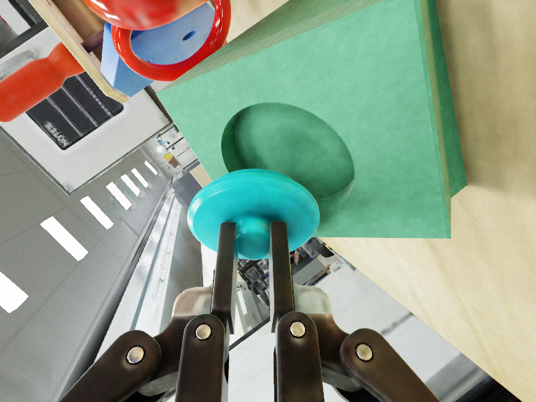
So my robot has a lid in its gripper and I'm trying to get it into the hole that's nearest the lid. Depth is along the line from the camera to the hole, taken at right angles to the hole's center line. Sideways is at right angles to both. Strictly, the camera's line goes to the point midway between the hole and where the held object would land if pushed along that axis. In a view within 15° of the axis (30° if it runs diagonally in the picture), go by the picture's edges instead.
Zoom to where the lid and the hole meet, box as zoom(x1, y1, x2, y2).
zoom(160, 10, 410, 260)
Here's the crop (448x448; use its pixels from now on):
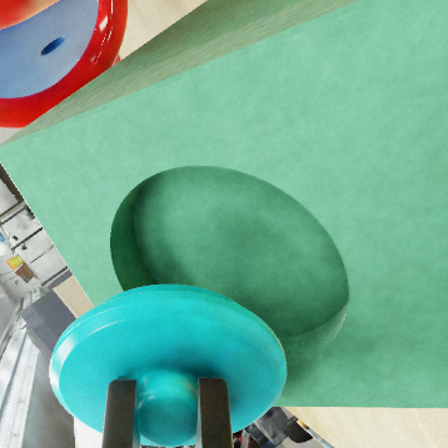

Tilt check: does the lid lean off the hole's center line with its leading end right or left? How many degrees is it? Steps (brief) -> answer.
Leading end at (169, 352)
20 mm back along its center line: (168, 417)
If it were straight, that would be at (133, 410)
The difference has a component of 32.9 px right
At about 4.33 px/mm, that's 32.9 / 4.33 = 7.6 mm
Its rear end leans asin(7.6 / 20) = 22° that way, so its leading end points left
Final answer: 22° left

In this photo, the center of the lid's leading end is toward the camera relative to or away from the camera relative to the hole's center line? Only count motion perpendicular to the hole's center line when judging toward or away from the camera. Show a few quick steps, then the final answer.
Leading end at (169, 352), hole at (221, 282)
Gap along the axis ≈ 10.1 mm
Pushed straight in, it lands at (185, 326)
Its miss has a component of 56.1 px away from the camera
Scale that way ≈ 2.73 px/mm
Offset = 56.1 / 2.73 = 20.5 mm
Final answer: away
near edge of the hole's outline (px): (280, 187)
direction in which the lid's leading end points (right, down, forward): [-0.01, -0.74, 0.68]
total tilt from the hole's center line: 24°
